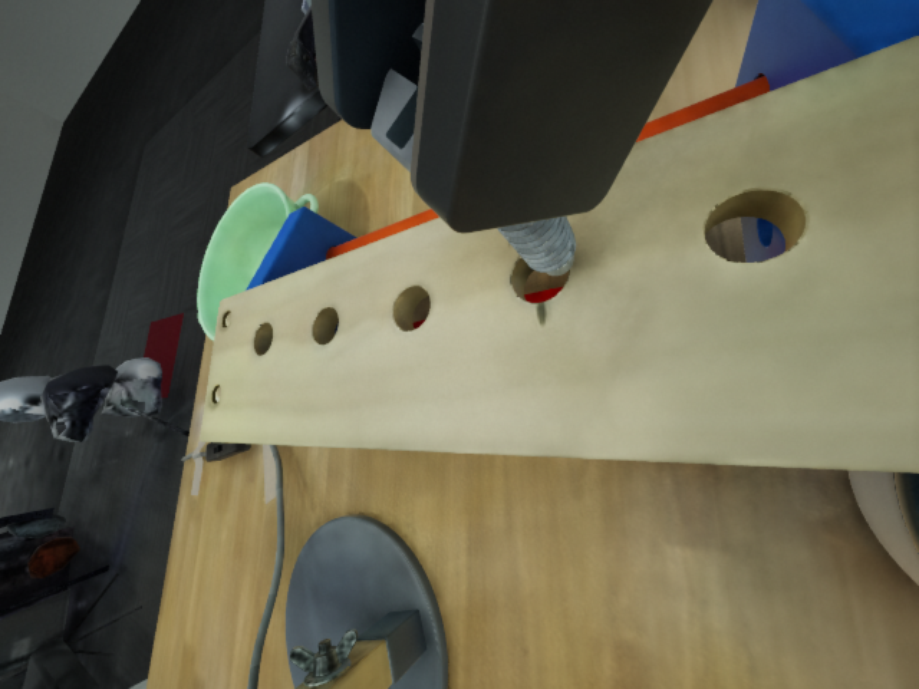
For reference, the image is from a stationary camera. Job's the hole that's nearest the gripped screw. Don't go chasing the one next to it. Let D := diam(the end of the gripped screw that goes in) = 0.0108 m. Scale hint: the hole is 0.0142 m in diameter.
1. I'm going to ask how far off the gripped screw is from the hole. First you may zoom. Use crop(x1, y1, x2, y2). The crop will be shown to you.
crop(480, 180, 680, 380)
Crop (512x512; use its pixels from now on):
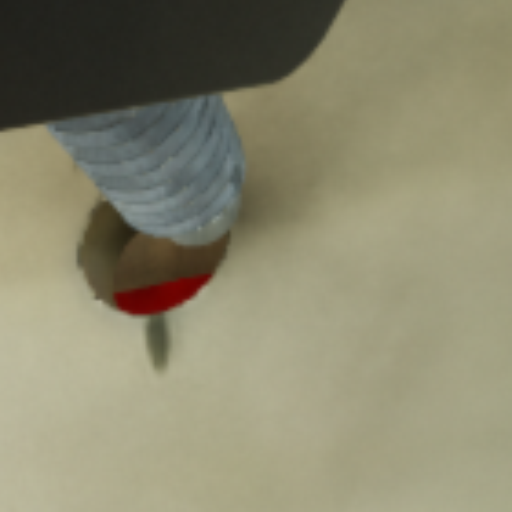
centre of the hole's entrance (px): (150, 242)
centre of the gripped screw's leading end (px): (200, 210)
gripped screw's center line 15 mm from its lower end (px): (155, 139)
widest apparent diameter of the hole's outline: 155 px
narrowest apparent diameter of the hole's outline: 131 px
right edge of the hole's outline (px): (226, 226)
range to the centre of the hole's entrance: 8.4 cm
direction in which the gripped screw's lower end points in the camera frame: [0.49, 0.14, 0.86]
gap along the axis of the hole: 1.9 mm
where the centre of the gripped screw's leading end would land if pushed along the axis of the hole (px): (205, 218)
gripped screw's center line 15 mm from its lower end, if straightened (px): (153, 134)
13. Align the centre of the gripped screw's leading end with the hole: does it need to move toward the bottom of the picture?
yes
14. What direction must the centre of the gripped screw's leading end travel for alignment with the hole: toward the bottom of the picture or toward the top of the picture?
down
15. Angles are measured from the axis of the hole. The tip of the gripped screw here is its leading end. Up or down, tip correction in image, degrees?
Down 2°
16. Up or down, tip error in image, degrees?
Up 2°
